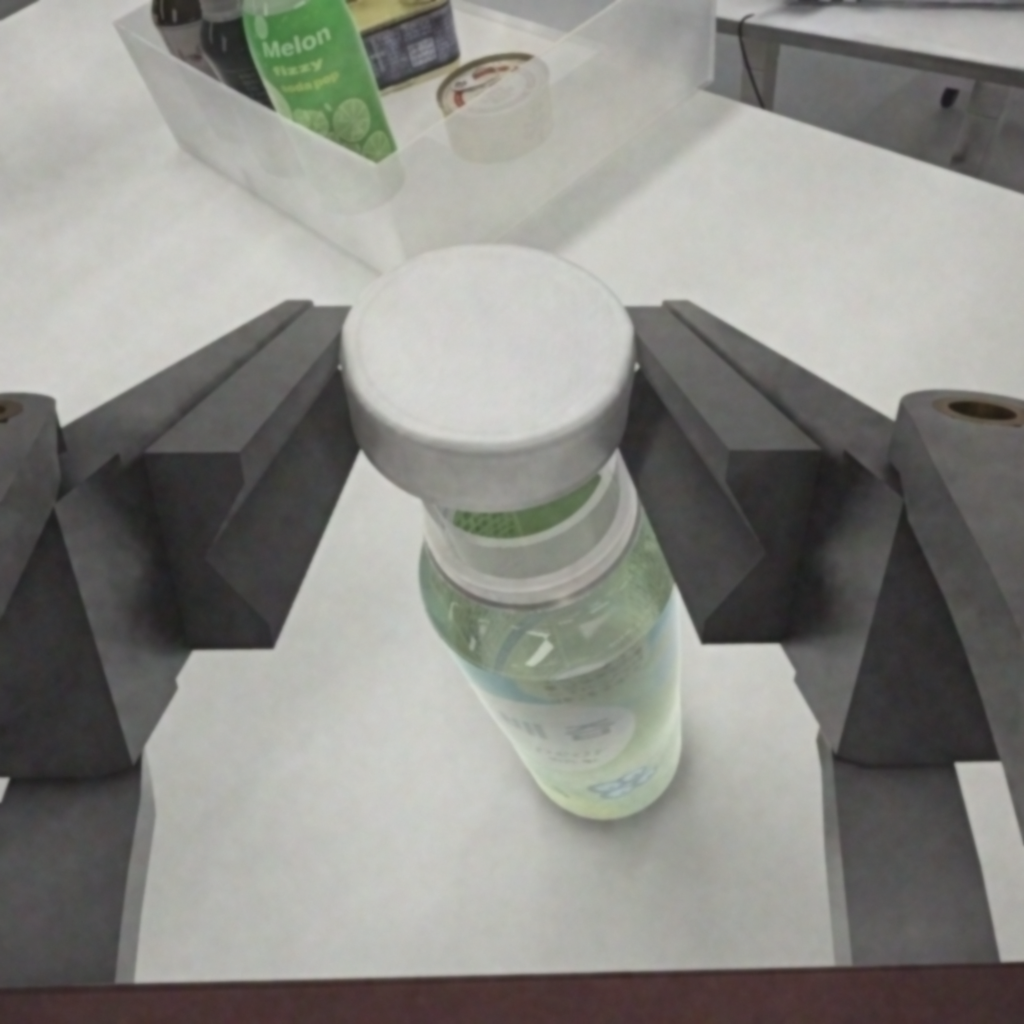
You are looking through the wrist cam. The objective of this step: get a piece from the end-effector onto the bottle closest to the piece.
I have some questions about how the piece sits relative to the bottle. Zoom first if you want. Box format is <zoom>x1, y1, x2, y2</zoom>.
<zoom>350, 240, 770, 660</zoom>
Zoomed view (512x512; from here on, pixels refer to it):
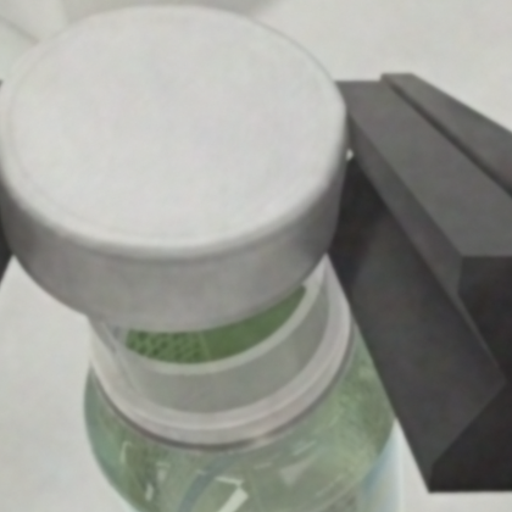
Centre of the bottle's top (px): (199, 267)
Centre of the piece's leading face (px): (170, 193)
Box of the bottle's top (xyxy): [81, 173, 324, 374]
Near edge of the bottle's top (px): (232, 368)
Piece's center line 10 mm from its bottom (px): (169, 132)
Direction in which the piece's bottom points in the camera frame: [-0.01, 0.55, 0.83]
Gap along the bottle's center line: 19.1 mm
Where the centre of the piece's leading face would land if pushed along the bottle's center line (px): (199, 284)
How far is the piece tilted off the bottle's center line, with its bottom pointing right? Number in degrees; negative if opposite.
-12
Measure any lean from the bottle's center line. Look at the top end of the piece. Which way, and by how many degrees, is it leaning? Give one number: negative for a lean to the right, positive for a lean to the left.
-12°
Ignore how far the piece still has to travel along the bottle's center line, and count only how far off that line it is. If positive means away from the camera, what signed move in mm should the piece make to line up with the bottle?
+2.9 mm
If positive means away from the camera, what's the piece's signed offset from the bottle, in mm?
-2.9 mm
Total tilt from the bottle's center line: 12°
